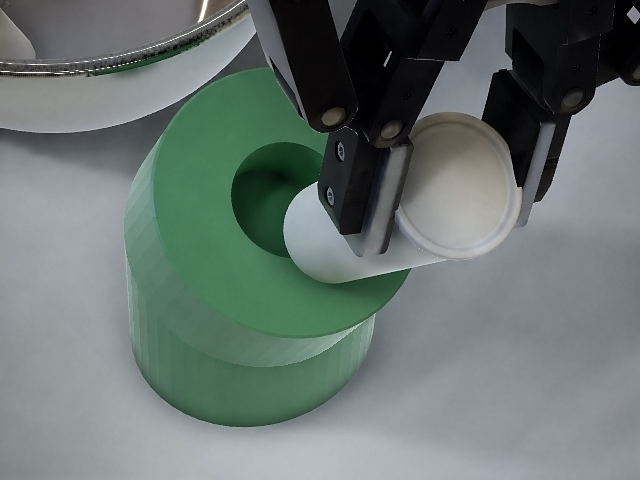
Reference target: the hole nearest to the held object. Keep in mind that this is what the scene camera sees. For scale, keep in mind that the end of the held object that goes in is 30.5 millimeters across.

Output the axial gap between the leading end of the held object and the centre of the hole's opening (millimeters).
3

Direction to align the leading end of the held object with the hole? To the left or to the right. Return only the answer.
Left

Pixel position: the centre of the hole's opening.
(289, 199)

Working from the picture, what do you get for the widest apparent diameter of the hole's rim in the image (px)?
121

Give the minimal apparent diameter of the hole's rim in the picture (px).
110

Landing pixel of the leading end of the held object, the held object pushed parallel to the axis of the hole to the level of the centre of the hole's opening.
(326, 236)

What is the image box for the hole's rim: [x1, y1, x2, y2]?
[231, 142, 347, 257]

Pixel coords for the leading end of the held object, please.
(330, 232)

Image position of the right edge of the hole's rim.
(347, 205)

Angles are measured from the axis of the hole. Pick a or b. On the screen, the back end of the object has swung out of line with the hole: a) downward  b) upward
a

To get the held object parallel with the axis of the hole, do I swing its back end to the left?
Yes

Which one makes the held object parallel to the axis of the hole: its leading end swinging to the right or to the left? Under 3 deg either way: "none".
Right

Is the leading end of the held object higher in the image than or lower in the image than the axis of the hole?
Lower

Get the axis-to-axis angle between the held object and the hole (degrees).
9
